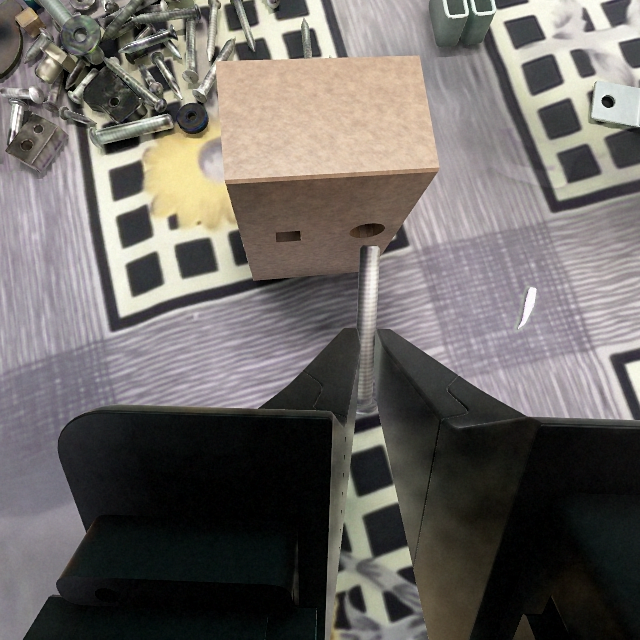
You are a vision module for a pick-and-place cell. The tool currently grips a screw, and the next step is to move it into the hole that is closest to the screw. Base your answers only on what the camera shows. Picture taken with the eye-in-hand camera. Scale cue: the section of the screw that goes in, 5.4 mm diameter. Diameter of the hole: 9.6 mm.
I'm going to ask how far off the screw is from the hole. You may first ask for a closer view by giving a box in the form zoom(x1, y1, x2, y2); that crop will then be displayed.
zoom(280, 220, 440, 380)
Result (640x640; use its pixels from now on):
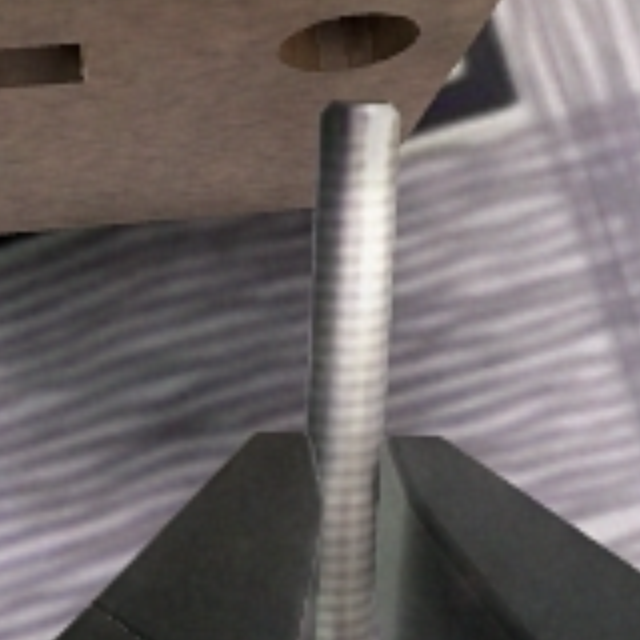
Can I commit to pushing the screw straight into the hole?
No. Tilt the screw's tail end 11 deg right and 23 deg to the near side, pivoting on its leading end. Then push it straight in.
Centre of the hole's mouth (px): (348, 43)
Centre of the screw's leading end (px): (360, 102)
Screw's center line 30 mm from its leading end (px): (339, 525)
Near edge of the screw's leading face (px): (357, 104)
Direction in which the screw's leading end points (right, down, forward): [0.02, -0.97, -0.24]
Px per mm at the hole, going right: 14.9
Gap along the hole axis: 0.42 cm
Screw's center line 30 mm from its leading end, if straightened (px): (422, 545)
